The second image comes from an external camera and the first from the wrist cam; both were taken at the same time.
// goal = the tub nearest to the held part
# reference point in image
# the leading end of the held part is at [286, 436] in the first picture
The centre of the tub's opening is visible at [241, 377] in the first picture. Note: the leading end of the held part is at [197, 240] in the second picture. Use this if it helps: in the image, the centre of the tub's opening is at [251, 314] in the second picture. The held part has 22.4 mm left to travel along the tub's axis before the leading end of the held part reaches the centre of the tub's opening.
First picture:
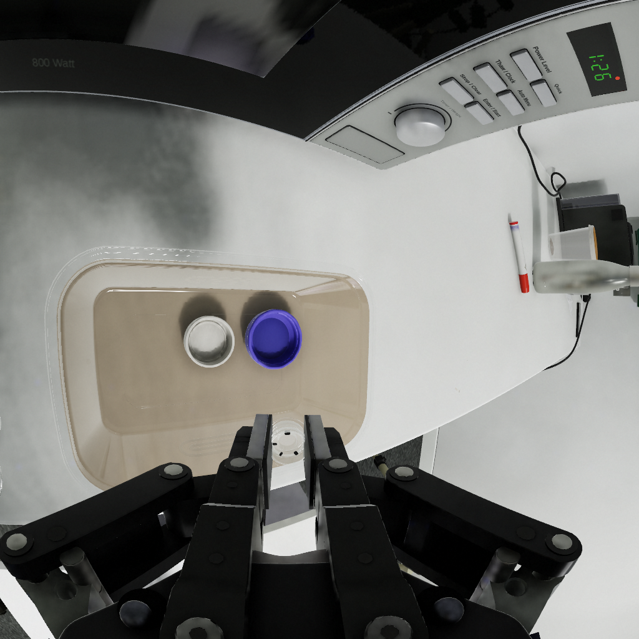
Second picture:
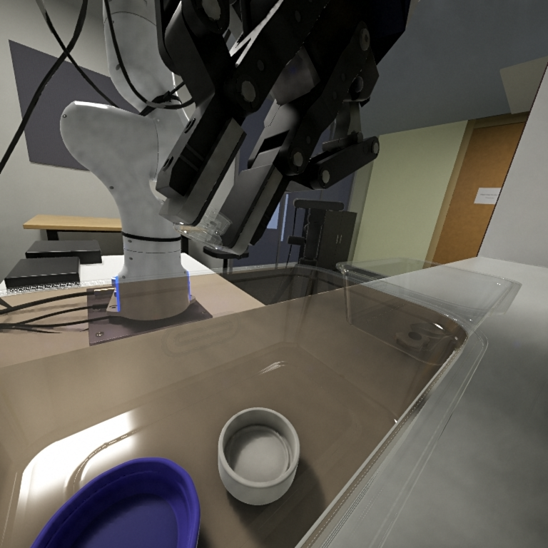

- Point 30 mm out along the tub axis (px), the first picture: [271, 393]
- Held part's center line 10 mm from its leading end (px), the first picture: [288, 446]
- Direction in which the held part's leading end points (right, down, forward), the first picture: [-0.16, -0.09, 0.98]
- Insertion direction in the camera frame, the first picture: [-0.58, -0.04, 0.81]
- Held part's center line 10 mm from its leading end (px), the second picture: [208, 217]
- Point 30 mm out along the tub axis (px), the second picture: [259, 229]
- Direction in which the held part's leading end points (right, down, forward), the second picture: [-0.41, 0.91, -0.07]
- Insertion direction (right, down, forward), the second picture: [-0.11, 0.96, 0.28]
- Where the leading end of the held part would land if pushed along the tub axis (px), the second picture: [196, 296]
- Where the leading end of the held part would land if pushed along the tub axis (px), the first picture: [264, 420]

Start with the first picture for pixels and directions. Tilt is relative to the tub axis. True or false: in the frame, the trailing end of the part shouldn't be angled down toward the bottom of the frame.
True

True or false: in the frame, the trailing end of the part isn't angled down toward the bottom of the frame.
False

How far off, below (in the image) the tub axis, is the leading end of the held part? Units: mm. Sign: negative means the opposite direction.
23

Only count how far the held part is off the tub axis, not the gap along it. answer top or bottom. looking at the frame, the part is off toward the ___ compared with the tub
bottom

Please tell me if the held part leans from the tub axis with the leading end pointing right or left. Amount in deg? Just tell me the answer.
Right, 26°

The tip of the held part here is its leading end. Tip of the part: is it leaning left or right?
Right.

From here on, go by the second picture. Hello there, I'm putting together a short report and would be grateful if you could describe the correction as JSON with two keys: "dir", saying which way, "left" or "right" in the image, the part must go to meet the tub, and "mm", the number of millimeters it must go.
{"dir": "right", "mm": 21}

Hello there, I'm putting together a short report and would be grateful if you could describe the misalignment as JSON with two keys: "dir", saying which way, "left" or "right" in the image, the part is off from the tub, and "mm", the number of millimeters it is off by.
{"dir": "left", "mm": 21}

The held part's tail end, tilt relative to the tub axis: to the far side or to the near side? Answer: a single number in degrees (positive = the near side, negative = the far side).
-16

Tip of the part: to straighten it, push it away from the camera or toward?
Away
